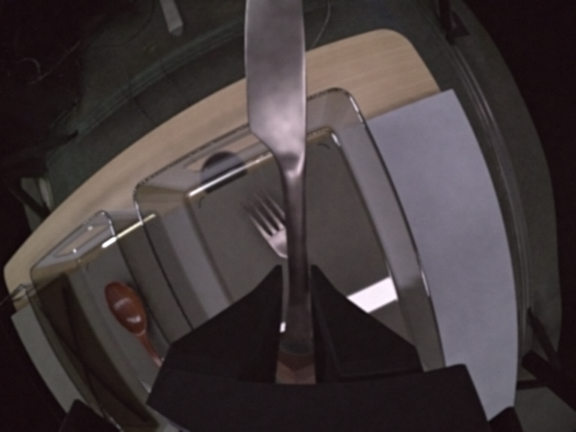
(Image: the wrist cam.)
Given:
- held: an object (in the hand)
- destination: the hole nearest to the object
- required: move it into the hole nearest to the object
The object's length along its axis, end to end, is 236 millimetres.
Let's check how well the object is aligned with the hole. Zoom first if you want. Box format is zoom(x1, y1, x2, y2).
zoom(250, 280, 350, 380)
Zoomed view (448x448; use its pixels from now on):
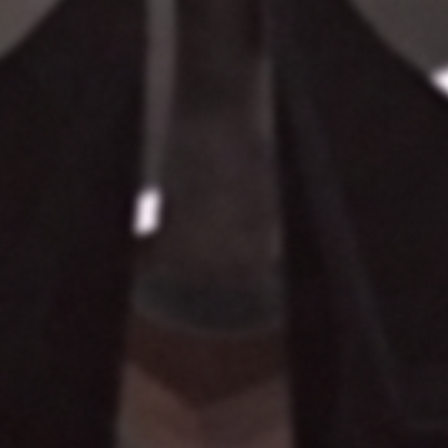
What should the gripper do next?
Swing the object's rear end 5° toward the viewer, pivoting on its leading end. Move the object 3 mm toward the viewer. Then push it straight in.
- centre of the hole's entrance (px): (212, 299)
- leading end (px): (214, 282)
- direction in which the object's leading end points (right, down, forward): [0.05, 0.86, 0.51]
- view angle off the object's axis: 31°
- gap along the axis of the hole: 0 mm
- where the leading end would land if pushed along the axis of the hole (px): (214, 282)
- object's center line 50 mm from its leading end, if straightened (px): (197, 96)
